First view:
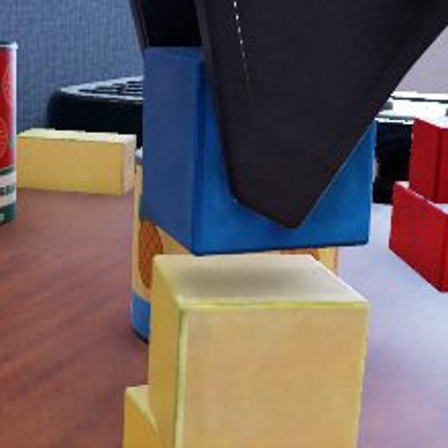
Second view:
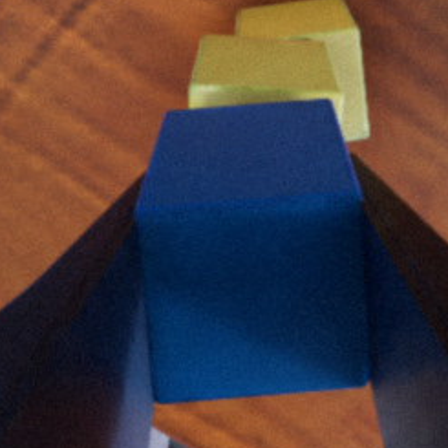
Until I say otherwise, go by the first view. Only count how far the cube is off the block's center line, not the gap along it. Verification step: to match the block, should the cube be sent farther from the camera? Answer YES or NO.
YES
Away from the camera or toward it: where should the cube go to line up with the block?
Away from it
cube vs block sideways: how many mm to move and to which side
1.1 mm, right
